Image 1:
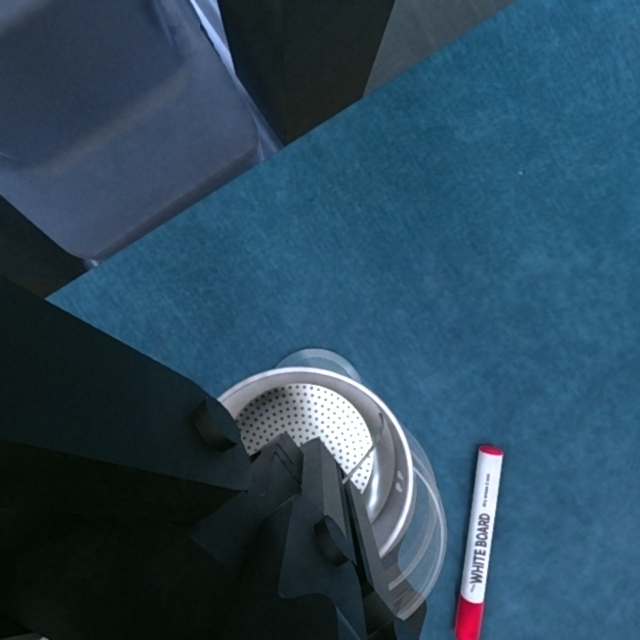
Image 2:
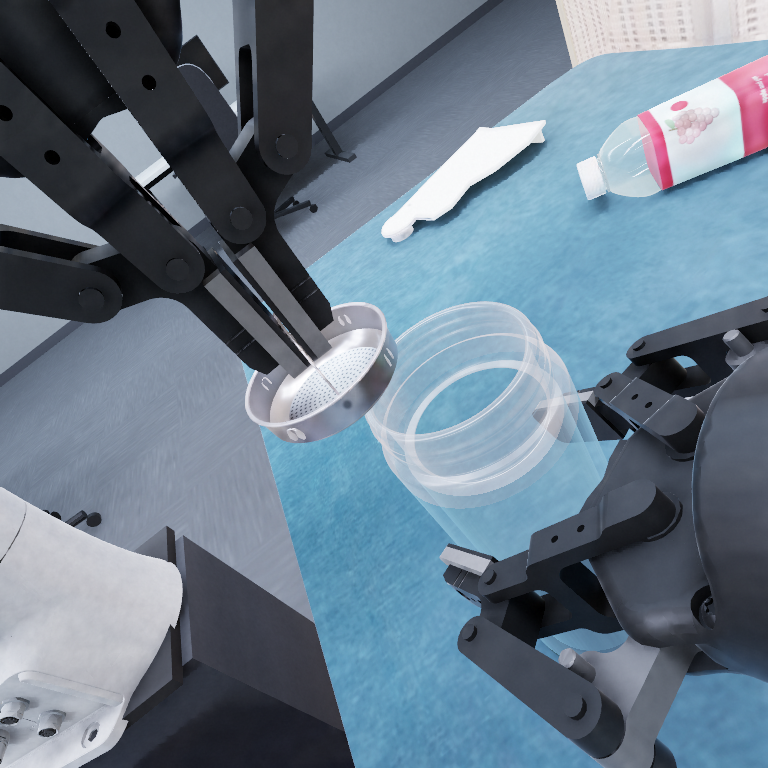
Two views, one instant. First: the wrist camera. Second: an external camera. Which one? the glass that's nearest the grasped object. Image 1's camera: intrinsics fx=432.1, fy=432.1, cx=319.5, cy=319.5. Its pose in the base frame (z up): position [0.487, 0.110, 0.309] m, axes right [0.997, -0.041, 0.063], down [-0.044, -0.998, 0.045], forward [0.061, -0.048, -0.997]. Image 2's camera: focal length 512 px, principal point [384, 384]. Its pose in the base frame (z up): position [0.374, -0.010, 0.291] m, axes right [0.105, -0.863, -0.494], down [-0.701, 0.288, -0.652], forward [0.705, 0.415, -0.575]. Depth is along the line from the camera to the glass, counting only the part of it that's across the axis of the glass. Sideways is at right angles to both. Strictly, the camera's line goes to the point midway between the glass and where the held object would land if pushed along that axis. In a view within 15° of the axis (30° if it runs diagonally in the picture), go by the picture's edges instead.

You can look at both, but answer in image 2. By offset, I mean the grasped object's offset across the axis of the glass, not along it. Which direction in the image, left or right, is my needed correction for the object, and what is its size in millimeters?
Right, 31.7 mm
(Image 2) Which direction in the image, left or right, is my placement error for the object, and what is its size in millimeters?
Left, 31.7 mm
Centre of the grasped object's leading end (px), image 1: [298, 457]
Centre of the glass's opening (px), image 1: [342, 541]
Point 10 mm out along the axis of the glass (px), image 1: [346, 562]
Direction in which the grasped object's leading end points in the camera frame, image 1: [-0.06, -0.06, 1.00]
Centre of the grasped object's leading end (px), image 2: [338, 390]
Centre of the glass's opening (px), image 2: [441, 364]
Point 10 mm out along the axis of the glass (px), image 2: [428, 343]
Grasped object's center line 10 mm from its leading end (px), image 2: [321, 369]
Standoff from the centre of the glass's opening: 13.0 mm
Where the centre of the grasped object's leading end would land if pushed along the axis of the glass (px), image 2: [359, 415]
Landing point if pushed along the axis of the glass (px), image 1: [297, 440]
